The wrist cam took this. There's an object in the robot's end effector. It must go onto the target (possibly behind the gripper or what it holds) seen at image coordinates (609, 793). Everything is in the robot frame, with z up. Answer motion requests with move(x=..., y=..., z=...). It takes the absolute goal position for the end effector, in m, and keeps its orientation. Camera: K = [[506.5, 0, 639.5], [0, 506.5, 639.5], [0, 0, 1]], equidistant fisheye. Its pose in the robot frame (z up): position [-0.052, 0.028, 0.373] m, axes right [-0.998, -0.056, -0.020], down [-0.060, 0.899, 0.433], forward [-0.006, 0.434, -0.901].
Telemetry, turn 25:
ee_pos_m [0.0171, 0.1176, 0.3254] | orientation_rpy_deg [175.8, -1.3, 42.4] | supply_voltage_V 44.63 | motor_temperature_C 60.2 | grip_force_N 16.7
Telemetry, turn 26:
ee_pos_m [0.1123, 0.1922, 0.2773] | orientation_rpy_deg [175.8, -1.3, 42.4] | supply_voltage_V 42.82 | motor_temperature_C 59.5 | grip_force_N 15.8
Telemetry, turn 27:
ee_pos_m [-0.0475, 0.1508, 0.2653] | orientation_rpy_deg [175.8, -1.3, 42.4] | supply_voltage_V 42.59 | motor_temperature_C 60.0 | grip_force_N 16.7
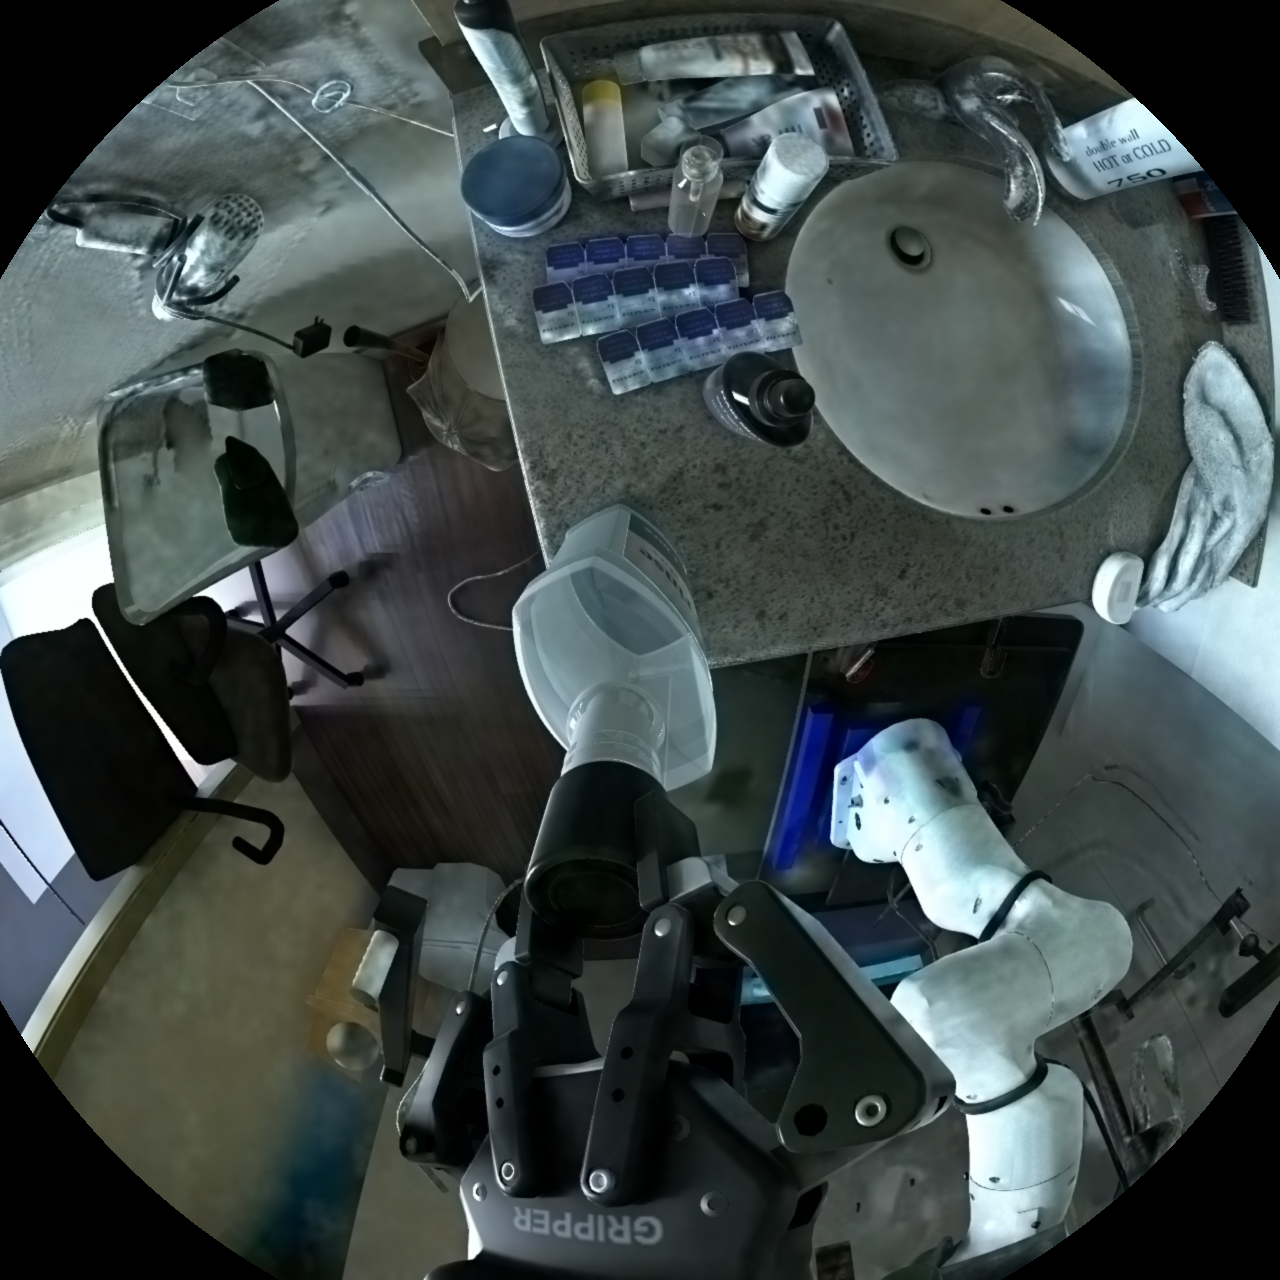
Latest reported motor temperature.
60.0 C
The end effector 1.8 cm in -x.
move(x=-0.0655, y=0.1508, z=0.2653)
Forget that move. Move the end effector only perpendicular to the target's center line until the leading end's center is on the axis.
move(x=-0.0469, y=0.1524, z=0.2653)
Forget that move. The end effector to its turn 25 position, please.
move(x=0.0171, y=0.1176, z=0.3254)
